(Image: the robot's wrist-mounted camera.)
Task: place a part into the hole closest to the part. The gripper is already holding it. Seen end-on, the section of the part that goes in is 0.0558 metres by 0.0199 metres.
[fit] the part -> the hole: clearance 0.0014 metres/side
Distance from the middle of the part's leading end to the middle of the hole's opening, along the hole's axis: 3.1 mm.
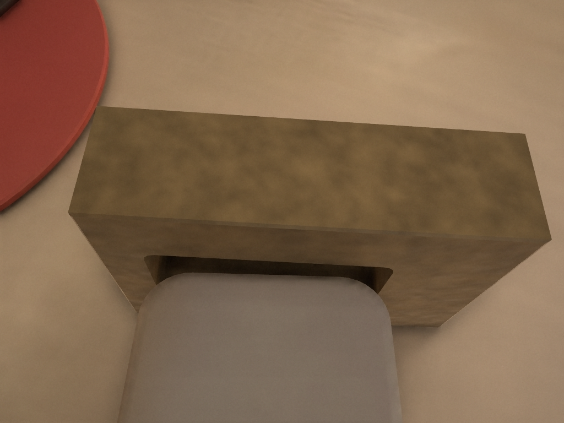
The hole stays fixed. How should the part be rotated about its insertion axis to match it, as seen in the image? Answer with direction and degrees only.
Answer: clockwise 1.6 degrees
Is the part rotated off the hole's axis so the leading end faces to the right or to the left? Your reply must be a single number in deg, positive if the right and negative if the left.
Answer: -0.7
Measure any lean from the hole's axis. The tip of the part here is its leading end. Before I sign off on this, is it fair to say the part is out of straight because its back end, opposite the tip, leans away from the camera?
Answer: No
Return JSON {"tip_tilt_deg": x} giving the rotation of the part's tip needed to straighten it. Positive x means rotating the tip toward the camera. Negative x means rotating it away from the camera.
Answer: {"tip_tilt_deg": 6.8}
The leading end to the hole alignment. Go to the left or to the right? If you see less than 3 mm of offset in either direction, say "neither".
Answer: neither
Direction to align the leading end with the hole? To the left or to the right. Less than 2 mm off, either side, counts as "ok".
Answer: ok
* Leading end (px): [266, 289]
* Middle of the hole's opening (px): [268, 278]
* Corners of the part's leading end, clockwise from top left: [168, 268], [364, 274], [352, 308], [179, 303]
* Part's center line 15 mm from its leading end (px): [264, 349]
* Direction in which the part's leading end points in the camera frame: [0.02, -0.82, 0.58]
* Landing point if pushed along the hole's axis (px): [267, 277]
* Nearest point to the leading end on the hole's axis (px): [267, 290]
